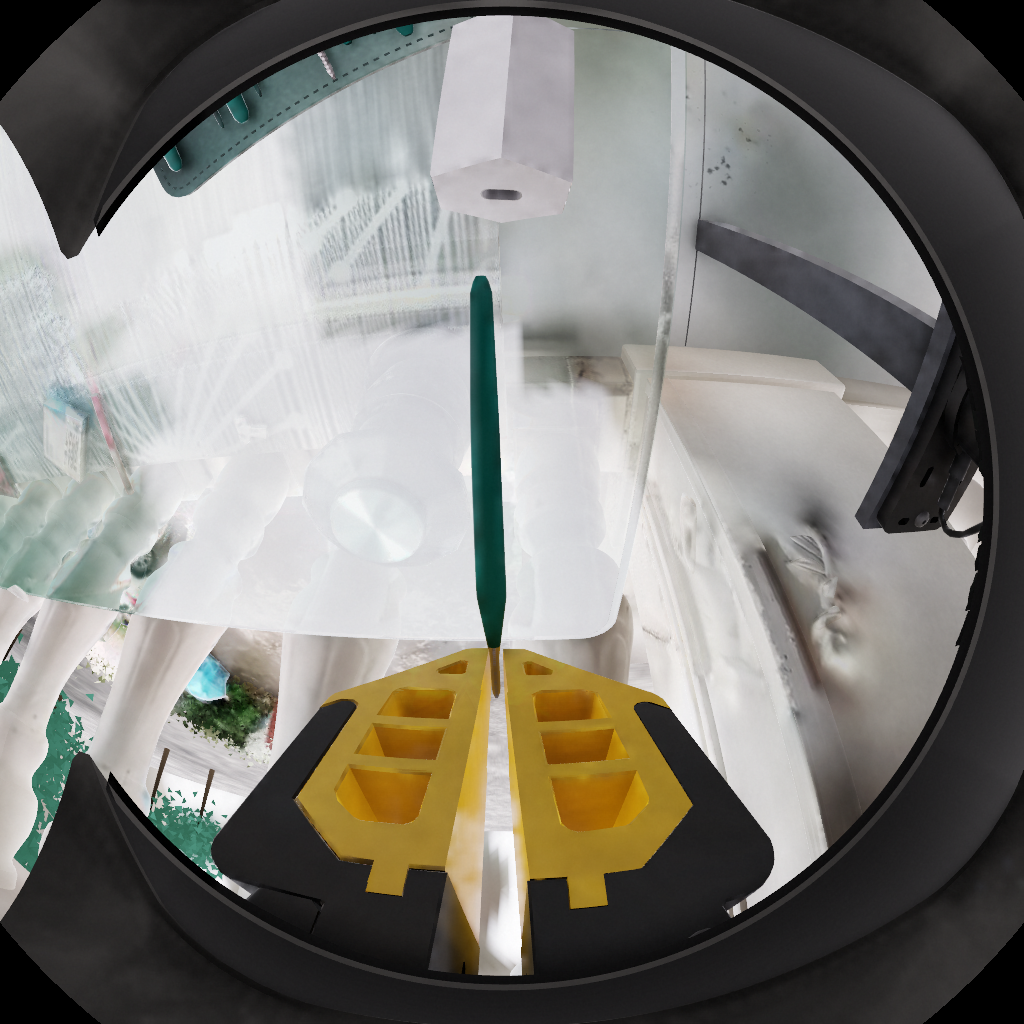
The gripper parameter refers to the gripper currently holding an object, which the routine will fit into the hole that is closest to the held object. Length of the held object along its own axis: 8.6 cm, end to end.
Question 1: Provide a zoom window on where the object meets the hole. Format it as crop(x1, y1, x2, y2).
crop(340, 140, 660, 460)
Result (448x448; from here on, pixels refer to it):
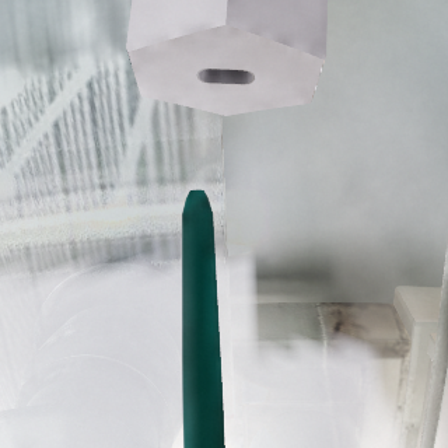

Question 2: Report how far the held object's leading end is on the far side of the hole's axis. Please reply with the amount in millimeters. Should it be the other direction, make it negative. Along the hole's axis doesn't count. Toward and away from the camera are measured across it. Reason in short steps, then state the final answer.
Leading end at [196, 190], hole at [225, 76]
Gap along the axis ≈ 18.5 mm
Pushed straight in, it lands at [206, 59]
Its miss has a component of 15.7 px closer to the camera
Scale that way ≈ 3.39 px/mm
Offset = 15.7 / 3.39 = 4.6 mm
So: -4.6

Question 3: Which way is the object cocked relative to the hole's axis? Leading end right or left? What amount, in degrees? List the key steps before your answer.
Leading end at [196, 190]
20 mm back along its center line: [201, 352]
If it were straight, that would be at [187, 352]
The difference has a component of 13.9 px right
At about 8.36 px/mm, that's 13.9 / 8.36 = 1.7 mm
Its tail end leans asin(1.7 / 20) = 5° that way, so its leading end points left
So: 5 degrees left

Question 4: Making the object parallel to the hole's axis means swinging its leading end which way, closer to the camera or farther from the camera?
farther
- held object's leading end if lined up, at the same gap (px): [217, 202]
